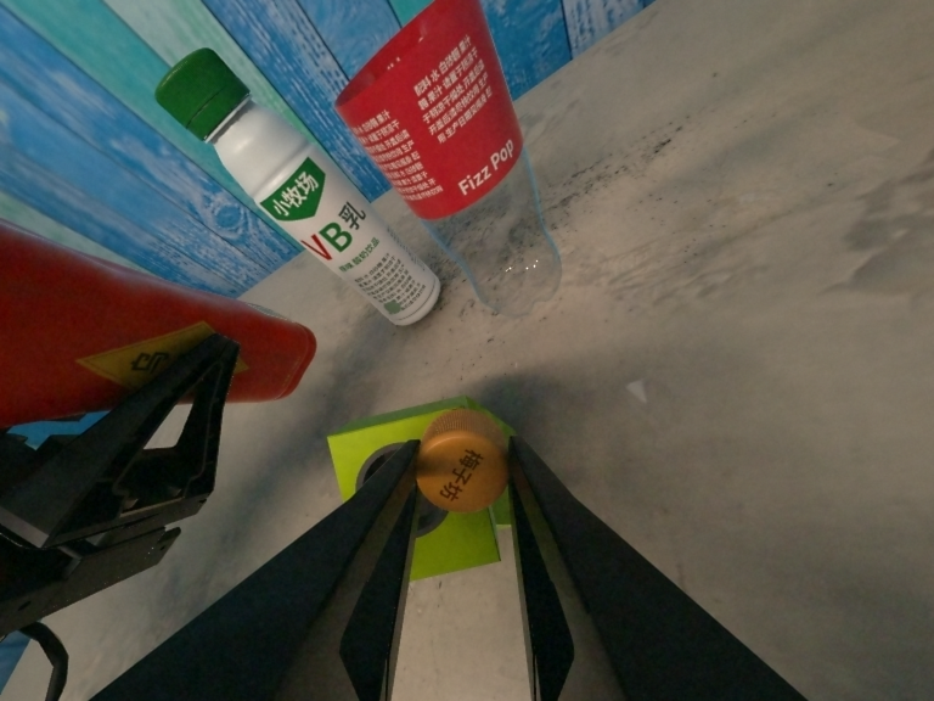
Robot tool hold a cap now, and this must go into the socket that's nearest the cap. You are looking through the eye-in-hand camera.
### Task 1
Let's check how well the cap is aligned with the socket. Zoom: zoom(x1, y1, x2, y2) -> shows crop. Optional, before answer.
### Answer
zoom(310, 290, 610, 590)
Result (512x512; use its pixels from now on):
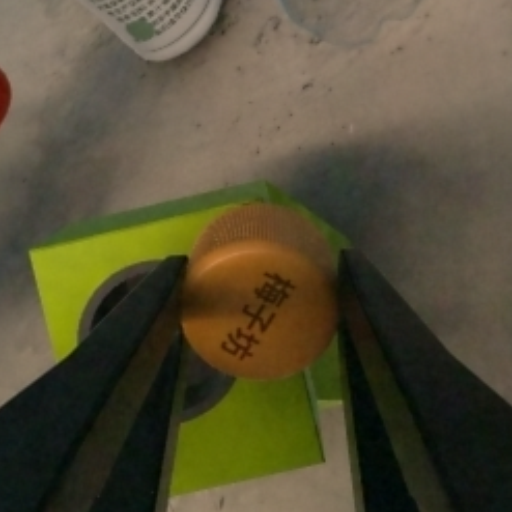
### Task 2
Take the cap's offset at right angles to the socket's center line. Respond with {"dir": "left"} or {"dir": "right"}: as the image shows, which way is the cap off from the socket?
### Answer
{"dir": "right"}
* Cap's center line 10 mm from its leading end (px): [260, 298]
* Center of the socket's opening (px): [160, 342]
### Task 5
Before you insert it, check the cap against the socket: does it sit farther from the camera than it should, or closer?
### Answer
Closer
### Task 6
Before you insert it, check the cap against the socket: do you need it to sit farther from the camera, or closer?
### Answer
Farther
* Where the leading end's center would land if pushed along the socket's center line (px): [262, 255]
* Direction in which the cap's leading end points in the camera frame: [0.02, -0.25, 0.97]
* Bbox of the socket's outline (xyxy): [88, 271, 233, 413]
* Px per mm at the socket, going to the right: 4.4
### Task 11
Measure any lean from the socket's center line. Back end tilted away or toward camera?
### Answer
away
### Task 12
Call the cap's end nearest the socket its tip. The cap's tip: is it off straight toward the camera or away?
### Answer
Toward, by 13°.
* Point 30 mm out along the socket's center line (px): [118, 437]
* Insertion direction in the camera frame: [0.01, -0.03, 1.00]
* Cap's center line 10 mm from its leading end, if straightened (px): [260, 287]
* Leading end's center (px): [261, 268]
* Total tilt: 13°
